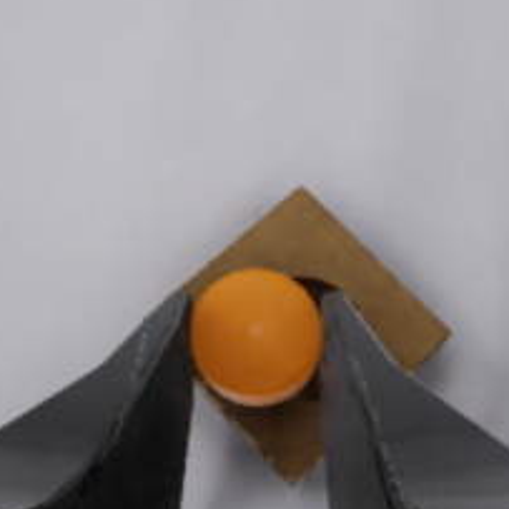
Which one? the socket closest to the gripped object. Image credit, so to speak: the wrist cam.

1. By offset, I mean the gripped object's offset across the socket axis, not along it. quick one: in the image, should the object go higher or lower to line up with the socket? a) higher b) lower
a

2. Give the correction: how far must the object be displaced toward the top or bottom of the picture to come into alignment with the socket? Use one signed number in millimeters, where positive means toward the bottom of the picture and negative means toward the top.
-3 mm

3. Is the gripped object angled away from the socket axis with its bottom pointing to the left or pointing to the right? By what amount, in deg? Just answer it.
right, 1 degree

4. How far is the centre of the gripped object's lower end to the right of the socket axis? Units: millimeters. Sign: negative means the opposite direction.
-8
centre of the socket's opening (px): (301, 338)
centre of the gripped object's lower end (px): (257, 344)
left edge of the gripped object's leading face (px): (194, 343)
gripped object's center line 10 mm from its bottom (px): (255, 331)
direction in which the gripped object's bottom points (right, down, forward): [-0.01, 0.47, 0.88]
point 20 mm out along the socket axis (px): (305, 309)
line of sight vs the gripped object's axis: 12 degrees
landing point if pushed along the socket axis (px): (258, 354)
